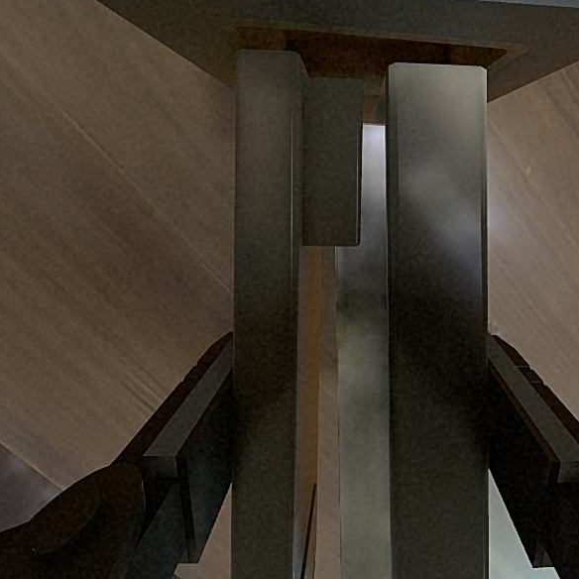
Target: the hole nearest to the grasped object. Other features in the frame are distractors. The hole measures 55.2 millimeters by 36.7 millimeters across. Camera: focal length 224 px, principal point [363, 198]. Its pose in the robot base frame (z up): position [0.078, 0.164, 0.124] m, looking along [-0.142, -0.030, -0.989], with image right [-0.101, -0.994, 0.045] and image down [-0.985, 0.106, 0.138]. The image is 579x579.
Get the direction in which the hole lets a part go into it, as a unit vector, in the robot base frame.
[0.99, -0.12, 0.00]

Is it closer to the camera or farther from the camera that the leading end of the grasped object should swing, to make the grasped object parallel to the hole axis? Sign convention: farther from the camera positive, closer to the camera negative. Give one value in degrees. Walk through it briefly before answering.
If it were straight, the grasped object would be seen about 73° from end-on
It's seen about 66° from end-on
Its rear end leans 73 - 66 = 7° closer to the camera, so its leading end points farther from the camera
Answer: -7

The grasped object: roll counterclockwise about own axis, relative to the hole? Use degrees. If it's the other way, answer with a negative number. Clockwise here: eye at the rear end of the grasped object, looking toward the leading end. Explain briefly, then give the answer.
Across its leading end, its midline runs from [267, 88] to [458, 95]
Matched to the hole, that would run from [266, 87] to [457, 96]
So it's rolled about 1° counterclockwise
Answer: 1

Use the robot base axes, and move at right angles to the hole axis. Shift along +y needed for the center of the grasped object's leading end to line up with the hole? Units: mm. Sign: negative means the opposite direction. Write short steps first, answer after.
Move right ≈ 2.1 mm, along [-0.12, -0.99, 0.06]
Move farther from the camera ≈ -0.3 mm, along [-0.01, -0.06, -1.00]
y: 2.1 × -0.99 + -0.3 × -0.06 = -2.1 mm
Answer: -2.1

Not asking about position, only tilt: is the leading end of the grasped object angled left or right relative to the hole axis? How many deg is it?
0 degrees

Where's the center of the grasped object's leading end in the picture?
[364, 91]

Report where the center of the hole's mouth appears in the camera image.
[372, 74]

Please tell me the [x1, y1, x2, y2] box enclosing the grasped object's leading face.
[233, 45, 497, 116]

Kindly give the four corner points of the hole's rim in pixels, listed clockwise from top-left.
[232, 25], [520, 43], [443, 98], [287, 92]

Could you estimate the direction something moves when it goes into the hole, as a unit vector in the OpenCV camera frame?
[0.02, -0.99, -0.14]

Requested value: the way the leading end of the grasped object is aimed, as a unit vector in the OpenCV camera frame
[0.02, -1.00, -0.02]

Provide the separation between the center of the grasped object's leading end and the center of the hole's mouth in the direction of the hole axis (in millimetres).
4.5 mm

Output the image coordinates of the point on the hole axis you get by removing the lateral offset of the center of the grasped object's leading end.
[372, 91]

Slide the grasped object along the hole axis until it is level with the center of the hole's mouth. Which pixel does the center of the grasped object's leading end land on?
[364, 74]

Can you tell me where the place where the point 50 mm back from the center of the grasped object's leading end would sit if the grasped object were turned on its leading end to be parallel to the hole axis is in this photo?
[360, 264]
